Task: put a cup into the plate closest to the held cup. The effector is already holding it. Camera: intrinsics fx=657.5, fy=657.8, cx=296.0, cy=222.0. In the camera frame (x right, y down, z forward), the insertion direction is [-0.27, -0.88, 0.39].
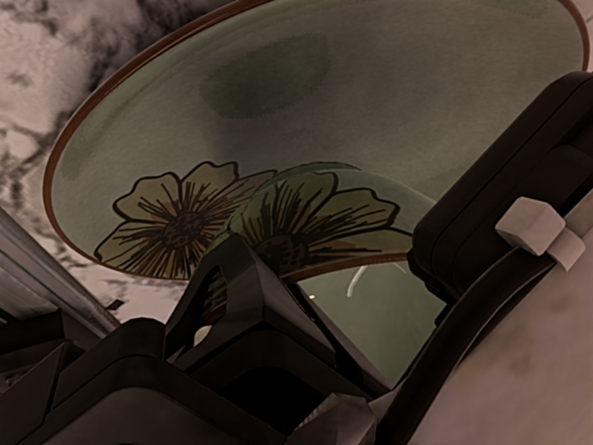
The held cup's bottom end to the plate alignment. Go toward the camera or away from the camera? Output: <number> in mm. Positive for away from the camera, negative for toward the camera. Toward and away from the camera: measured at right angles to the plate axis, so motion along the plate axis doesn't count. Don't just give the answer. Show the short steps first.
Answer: Leading end at [310, 203], plate at [325, 173]
Gap along the axis ≈ 5.6 mm
Pushed straight in, it lands at [306, 190]
Its miss has a component of 10.7 px away from the camera
Scale that way ≈ 1.12 px/mm
Offset = 10.7 / 1.12 = 9.6 mm
Answer: -9.6
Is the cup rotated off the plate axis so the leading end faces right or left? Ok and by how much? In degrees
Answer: right, 3°
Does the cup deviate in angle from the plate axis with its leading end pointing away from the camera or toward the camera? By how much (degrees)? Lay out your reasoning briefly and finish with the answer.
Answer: If it were straight, the cup would be seen about 66° from end-on
It's seen about 54° from end-on
Its rear end leans 66 - 54 = 12° toward the camera, so its leading end points away from the camera
Answer: away, 12°
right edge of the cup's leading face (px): [374, 185]
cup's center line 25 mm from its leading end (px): [323, 256]
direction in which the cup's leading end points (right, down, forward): [-0.18, -0.80, 0.57]
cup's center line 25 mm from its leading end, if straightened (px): [329, 261]
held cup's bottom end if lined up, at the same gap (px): [330, 185]
